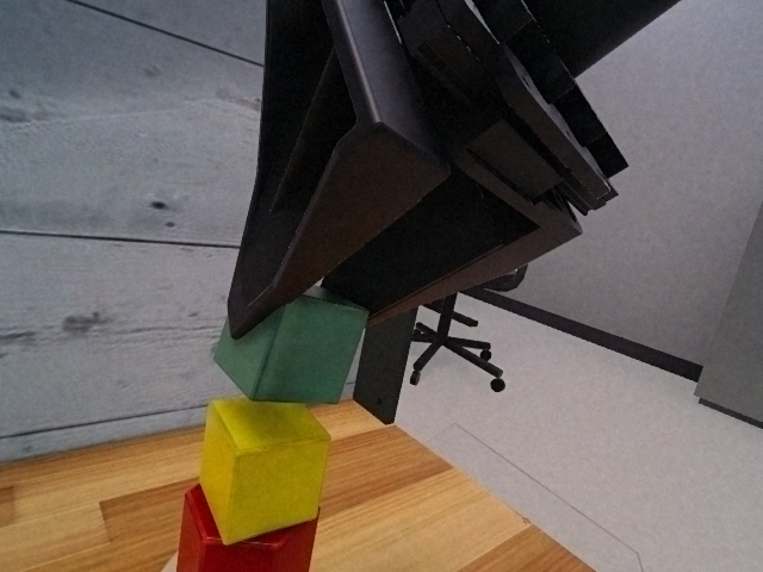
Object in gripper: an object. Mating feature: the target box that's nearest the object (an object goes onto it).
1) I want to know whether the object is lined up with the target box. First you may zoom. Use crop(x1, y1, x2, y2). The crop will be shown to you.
crop(130, 200, 390, 460)
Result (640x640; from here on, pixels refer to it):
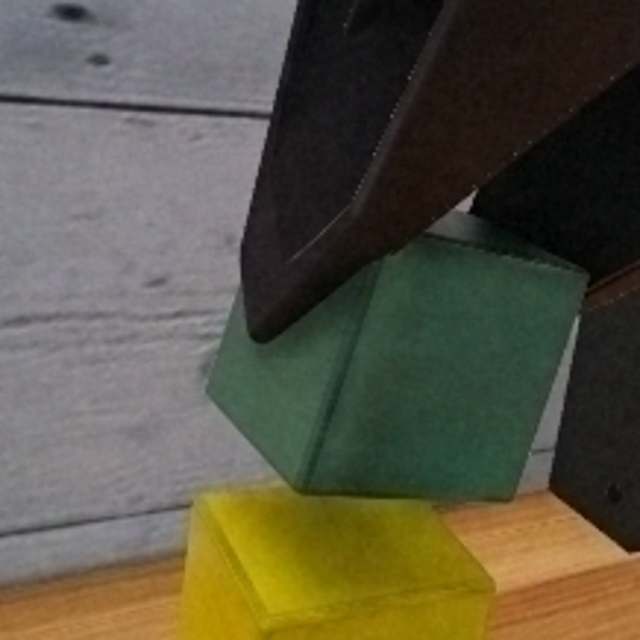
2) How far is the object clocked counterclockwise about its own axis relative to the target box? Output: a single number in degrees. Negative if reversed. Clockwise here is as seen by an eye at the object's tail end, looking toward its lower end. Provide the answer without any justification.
+5
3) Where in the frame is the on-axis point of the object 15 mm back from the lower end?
(395, 334)
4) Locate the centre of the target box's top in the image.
(344, 534)
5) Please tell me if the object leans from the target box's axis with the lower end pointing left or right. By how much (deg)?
10° left
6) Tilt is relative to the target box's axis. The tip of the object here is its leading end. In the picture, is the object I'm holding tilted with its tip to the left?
Yes
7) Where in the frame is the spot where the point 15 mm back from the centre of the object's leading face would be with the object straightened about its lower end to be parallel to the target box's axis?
(373, 334)
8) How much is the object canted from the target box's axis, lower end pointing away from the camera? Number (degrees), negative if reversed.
-7
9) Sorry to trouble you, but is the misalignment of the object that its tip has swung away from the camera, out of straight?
No
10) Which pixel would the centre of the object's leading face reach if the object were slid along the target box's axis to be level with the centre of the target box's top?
(343, 535)
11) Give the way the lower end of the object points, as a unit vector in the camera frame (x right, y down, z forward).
[-0.32, 0.94, 0.05]
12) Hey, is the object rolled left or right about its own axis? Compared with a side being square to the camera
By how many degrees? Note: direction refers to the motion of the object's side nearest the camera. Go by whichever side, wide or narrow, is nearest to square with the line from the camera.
33° right
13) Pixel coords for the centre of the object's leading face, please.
(356, 451)
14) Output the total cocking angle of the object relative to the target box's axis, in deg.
12
